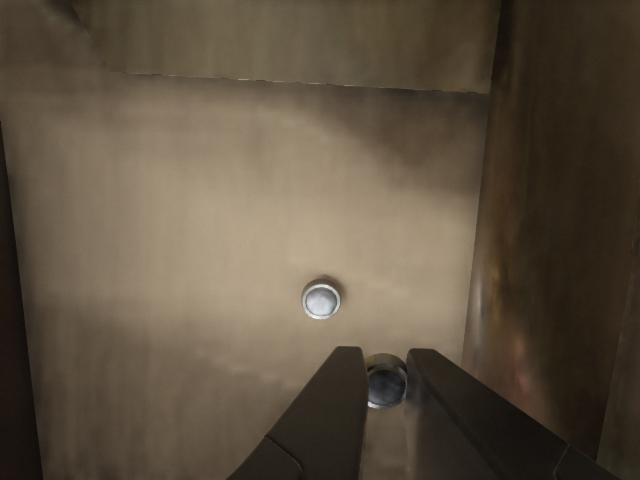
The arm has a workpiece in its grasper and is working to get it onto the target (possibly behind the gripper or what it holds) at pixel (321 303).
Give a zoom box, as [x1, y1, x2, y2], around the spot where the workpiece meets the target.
[220, 150, 510, 440]
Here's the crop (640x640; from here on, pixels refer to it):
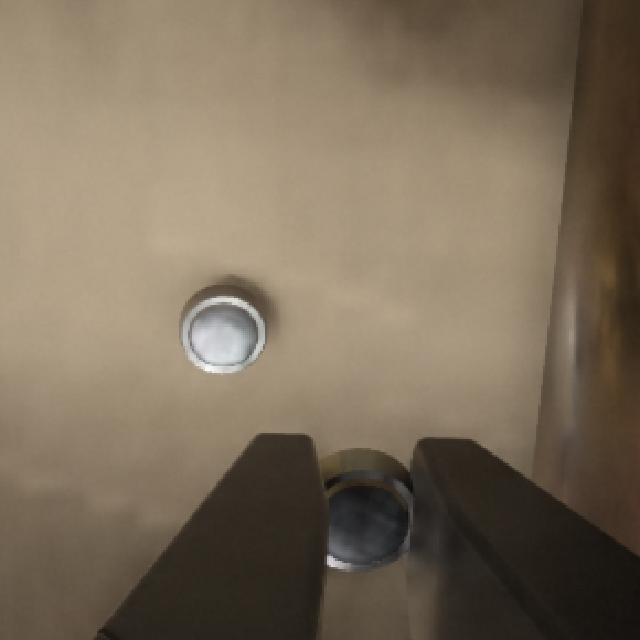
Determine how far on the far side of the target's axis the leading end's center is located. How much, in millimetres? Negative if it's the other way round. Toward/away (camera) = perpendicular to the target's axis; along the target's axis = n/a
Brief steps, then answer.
Leading end at x=357, y=499, target at x=223, y=337
Gap along the axis ≈ 40.0 mm
Pushed straight on, it lands at x=315, y=288
Its miss has a component of 38.1 px nearer to the camera
Scale that way ≈ 9.41 px/mm
Offset = 38.1 / 9.41 = 4.0 mm
So: -4.0
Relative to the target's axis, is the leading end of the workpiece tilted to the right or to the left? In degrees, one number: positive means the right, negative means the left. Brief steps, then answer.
Leading end at x=357, y=499
10 mm back along its center line: x=371, y=577
If it were straight, that would be at x=372, y=577
The difference has a component of 1.0 px to the left
At about 15.17 px/mm, that's 1.0 / 15.17 = 0.1 mm
Its tail end leans asin(0.1 / 10) = 1° that way, so its leading end points to the right
So: 1
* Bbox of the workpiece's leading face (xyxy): [296, 445, 417, 552]
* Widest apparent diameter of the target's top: 87 px
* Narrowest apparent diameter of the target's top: 80 px
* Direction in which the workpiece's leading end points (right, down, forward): [-0.01, -0.33, 0.94]
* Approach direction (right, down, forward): [-0.02, -0.32, 0.95]
